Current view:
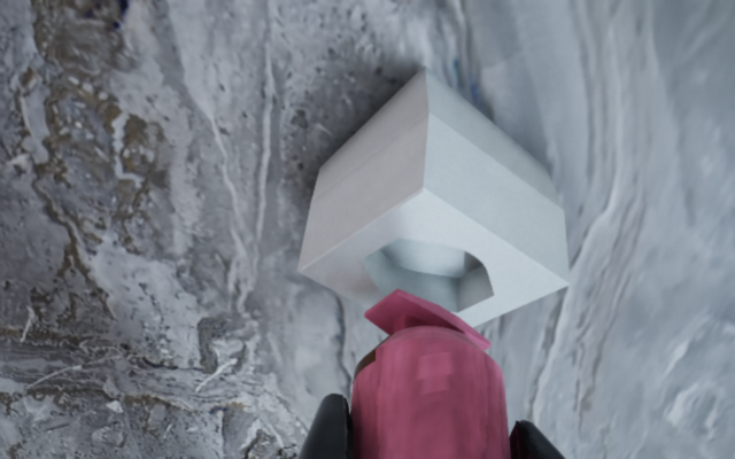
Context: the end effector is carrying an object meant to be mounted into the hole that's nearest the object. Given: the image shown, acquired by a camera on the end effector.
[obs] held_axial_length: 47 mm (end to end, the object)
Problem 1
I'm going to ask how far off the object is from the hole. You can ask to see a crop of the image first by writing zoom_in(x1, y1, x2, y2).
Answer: zoom_in(290, 119, 630, 459)
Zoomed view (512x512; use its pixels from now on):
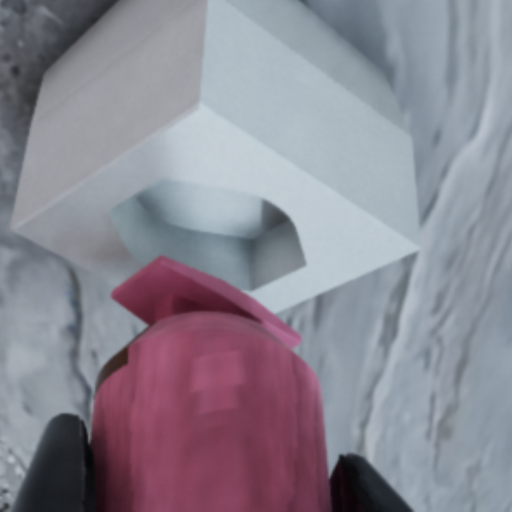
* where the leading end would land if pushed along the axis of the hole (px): [212, 238]
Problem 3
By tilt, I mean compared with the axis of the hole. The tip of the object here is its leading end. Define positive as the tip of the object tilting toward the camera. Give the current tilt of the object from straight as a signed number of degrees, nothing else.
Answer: -7
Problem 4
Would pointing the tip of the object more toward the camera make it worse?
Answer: No
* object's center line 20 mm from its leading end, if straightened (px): [200, 427]
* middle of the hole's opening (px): [209, 238]
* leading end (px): [207, 308]
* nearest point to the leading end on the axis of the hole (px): [204, 308]
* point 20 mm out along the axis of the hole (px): [202, 347]
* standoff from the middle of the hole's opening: 13 mm
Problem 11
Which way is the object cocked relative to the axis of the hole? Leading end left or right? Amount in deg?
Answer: 3° left
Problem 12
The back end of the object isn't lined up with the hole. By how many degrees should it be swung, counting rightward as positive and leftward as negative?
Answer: -3°
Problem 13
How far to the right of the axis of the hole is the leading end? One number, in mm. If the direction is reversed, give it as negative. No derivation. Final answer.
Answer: +1
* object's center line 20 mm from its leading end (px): [207, 419]
